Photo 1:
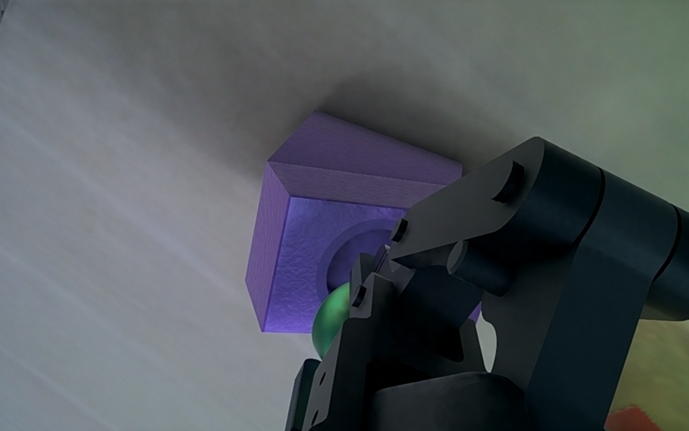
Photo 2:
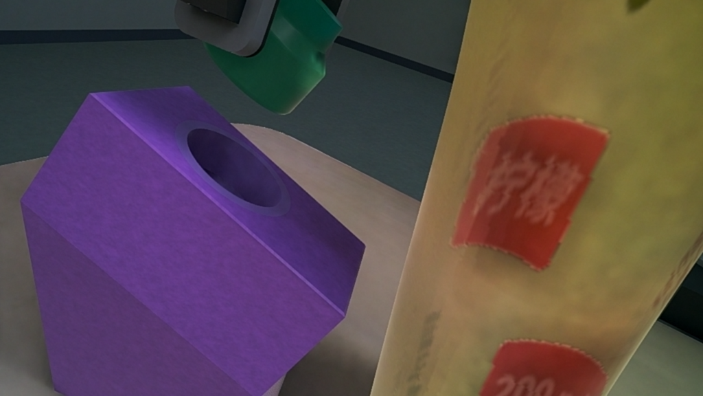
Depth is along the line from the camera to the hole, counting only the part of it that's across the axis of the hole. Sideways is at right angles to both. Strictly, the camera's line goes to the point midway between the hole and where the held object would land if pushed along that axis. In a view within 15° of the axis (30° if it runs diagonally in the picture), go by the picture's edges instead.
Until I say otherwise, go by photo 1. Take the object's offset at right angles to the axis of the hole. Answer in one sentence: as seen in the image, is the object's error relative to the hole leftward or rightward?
Its error is leftward.
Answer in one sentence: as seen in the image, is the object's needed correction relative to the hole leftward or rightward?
Its needed correction is rightward.
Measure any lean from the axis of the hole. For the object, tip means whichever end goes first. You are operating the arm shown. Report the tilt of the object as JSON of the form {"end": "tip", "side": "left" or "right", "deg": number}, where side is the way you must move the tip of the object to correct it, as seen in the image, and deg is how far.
{"end": "tip", "side": "right", "deg": 3}
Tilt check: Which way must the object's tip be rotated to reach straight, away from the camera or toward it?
The tip must be rotated 4° away from the camera.
